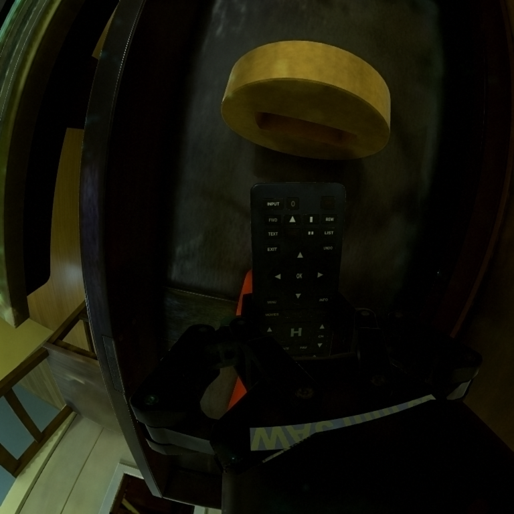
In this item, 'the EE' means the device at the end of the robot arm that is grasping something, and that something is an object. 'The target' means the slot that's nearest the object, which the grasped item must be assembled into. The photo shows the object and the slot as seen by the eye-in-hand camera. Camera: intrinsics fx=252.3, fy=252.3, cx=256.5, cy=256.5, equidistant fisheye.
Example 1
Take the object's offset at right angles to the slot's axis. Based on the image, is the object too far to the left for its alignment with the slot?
No

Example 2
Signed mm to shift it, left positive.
1 mm

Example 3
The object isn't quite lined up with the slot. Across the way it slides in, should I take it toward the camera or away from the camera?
toward

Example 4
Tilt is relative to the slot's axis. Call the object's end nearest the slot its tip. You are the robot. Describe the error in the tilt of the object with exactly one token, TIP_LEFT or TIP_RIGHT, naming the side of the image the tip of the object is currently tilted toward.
TIP_LEFT

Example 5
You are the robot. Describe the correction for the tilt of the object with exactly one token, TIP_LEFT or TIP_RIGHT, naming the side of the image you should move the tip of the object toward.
TIP_RIGHT

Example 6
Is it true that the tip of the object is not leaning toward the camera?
No

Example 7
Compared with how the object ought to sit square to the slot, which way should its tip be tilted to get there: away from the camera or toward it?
Away from the camera
